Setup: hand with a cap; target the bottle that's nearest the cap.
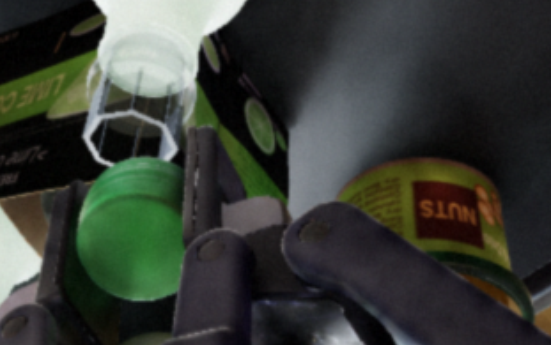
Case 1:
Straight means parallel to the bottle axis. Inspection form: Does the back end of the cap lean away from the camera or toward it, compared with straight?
The back end leans 27° toward the camera.

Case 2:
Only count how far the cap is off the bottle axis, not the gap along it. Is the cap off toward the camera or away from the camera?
away from the camera

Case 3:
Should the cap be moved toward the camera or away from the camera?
toward the camera

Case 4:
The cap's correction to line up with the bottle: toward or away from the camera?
Toward

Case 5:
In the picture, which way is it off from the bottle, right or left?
right
